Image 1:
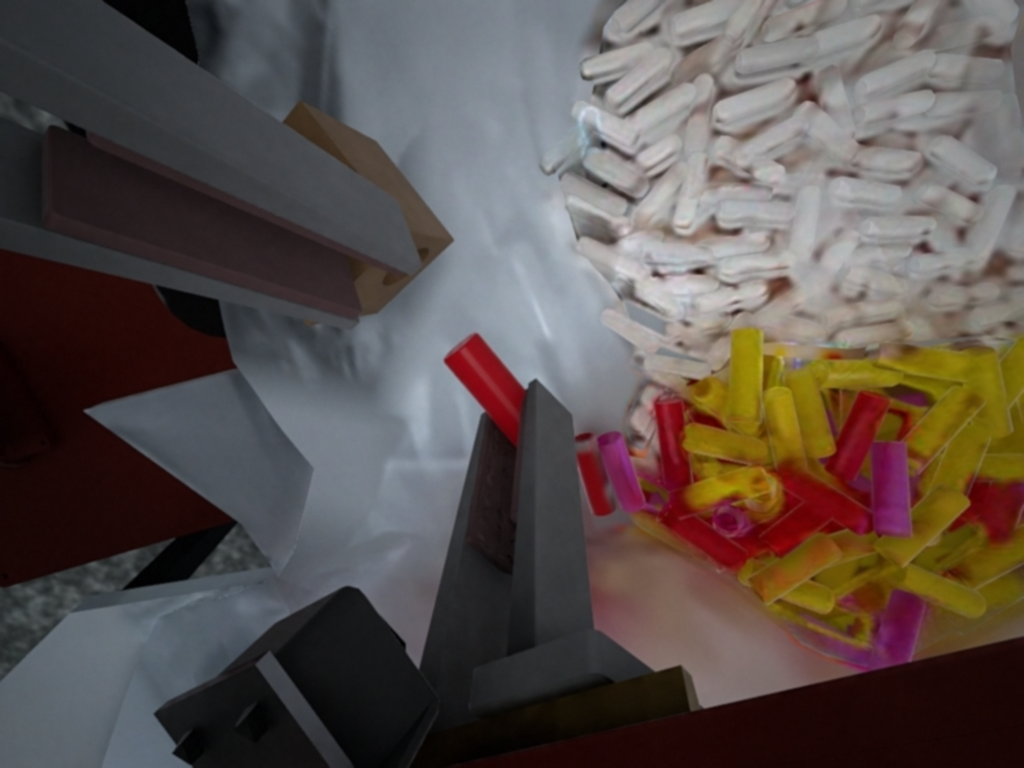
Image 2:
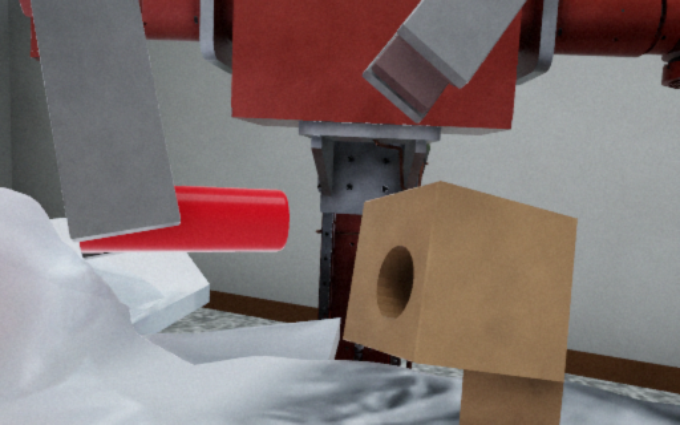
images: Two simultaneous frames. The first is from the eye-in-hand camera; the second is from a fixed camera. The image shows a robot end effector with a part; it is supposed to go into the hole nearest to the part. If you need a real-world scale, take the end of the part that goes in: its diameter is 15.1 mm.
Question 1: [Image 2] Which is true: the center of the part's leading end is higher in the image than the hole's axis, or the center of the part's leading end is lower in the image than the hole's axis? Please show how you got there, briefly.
Leading end at (282, 220), hole at (394, 282)
Gap along the axis ≈ 33.2 mm
Pushed straight in, it lands at (400, 246)
Its miss has a component of 36.6 px up in the image
Scale that way ≈ 3.77 px/mm
Offset = 36.6 / 3.77 = 9.7 mm
Answer: higher
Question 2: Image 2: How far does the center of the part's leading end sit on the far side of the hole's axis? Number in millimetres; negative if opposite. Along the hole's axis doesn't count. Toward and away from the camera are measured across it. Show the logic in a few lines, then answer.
Image 2: leading end at (282, 220), hole at (394, 282)
Image 1: leading end at (459, 345), hole at (405, 267)
Let g be the gap along the axis, d the offset away from image 2's camera, and s the offset downward in image 2
s ≈ -9.7 mm
In image 2 it looks 29.3 mm out along the axis: 0.88 g + 0.47 d + 0.02 s = 29.3
In image 1 it looks -2.4 mm across the axis (right is positive): -0.97 d + 0.23 s = -2.4
Solving: g = 33.4 mm, d = 0.2 mm
Answer: 0.2
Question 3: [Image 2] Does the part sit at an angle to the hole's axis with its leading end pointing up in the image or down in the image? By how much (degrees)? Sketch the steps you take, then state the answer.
Leading end at (282, 220)
20 mm back along its center line: (198, 219)
If it were straight, that would be at (200, 202)
The difference has a component of 16.4 px down in the image
At about 4.33 px/mm, that's 16.4 / 4.33 = 3.8 mm
Its back end leans asin(3.8 / 20) = 11° that way, so its leading end points up in the image
Answer: up, 11°
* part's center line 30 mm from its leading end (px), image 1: (515, 412)
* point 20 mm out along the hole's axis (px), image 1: (442, 312)
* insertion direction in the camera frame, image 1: [-0.62, -0.78, -0.05]
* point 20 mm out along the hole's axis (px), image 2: (324, 269)
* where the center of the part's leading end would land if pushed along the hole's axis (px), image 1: (395, 265)
